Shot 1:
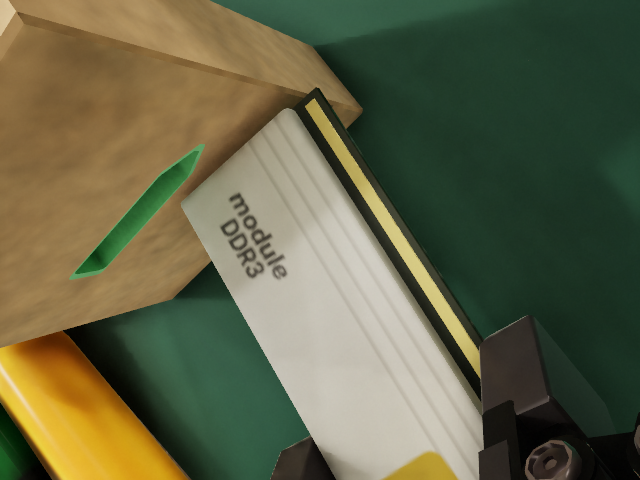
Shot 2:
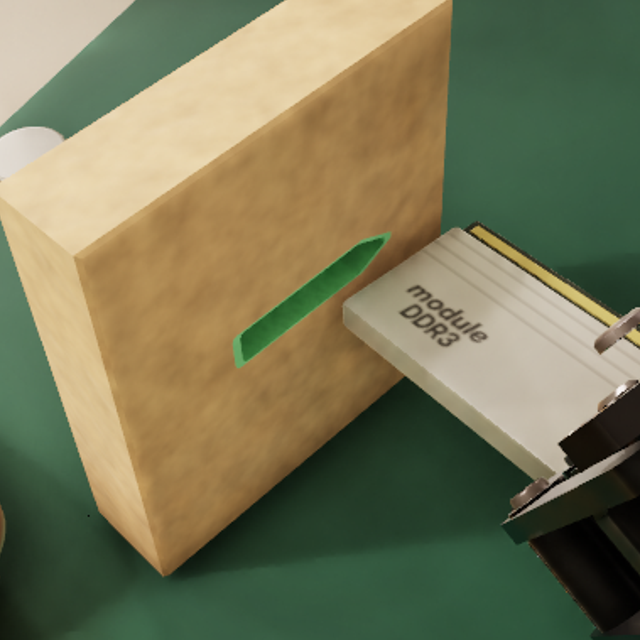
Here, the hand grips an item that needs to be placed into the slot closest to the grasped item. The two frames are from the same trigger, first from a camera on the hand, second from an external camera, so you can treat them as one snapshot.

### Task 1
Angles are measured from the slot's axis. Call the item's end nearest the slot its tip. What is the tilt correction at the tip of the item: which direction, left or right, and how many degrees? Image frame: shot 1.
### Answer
Left, 5°
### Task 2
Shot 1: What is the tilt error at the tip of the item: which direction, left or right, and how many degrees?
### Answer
Right, 5°
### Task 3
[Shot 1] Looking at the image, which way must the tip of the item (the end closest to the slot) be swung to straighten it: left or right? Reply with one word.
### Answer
left
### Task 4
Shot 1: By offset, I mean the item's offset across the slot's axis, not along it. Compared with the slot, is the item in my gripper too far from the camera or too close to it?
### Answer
It's too close to the camera.
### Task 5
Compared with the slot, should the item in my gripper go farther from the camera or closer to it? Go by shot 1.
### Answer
It should go farther from the camera.
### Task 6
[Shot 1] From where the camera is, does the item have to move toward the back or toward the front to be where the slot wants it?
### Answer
back
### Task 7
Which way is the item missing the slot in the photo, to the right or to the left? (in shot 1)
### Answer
It's missing it to the right.
